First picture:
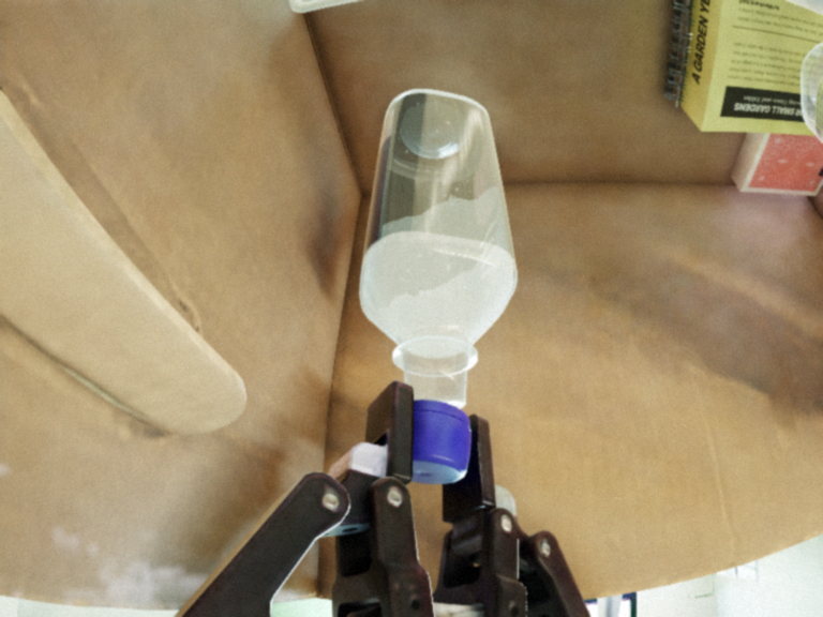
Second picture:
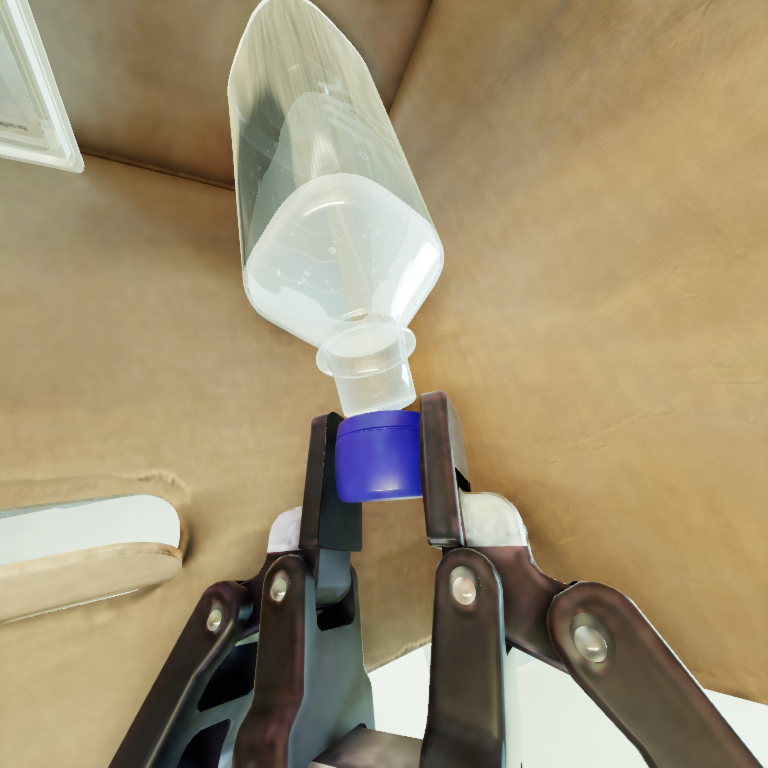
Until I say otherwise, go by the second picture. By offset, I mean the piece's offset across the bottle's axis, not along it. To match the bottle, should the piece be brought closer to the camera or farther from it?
Closer
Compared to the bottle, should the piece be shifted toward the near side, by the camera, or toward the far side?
Toward the near side, 1.7 mm.
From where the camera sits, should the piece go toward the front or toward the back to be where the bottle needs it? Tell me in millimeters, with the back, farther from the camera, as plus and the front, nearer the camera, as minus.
-1.7 mm
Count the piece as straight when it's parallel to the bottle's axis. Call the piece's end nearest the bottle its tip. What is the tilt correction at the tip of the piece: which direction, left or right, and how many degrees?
Left, 10°
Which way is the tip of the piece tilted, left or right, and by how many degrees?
Right, 10 degrees
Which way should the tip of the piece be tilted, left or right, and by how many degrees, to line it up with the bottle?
Left, 10 degrees
